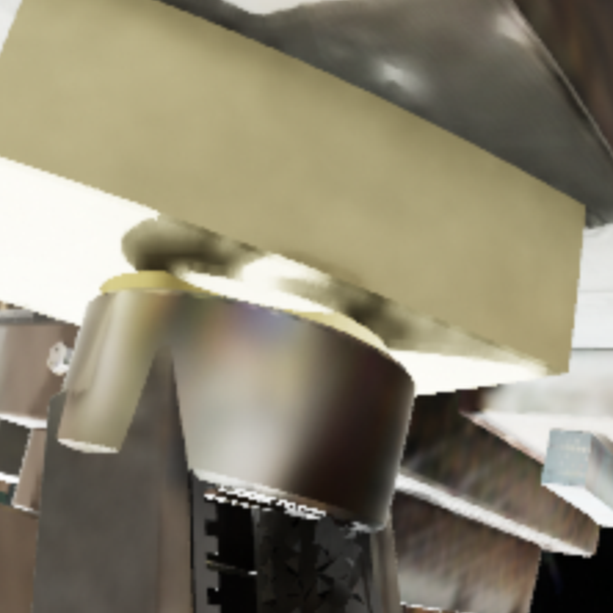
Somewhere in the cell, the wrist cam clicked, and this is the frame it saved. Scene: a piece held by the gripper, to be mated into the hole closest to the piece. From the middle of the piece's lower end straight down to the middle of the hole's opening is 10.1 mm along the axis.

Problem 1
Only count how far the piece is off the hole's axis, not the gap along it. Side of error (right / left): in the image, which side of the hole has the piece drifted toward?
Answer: Right
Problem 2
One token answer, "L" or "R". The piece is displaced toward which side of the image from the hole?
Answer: R
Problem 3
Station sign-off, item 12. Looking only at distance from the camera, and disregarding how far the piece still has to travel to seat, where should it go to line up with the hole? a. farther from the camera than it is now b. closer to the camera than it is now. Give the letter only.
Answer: a
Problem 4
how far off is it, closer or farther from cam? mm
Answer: closer, 28 mm
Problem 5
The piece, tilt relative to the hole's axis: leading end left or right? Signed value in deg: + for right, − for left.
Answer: 1
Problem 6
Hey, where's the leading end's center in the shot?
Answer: x=251, y=347
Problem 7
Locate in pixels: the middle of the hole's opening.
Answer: x=242, y=327
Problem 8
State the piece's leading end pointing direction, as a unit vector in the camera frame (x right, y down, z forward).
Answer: [0.25, -0.95, 0.18]
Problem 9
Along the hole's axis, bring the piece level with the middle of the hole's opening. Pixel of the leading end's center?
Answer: x=265, y=284
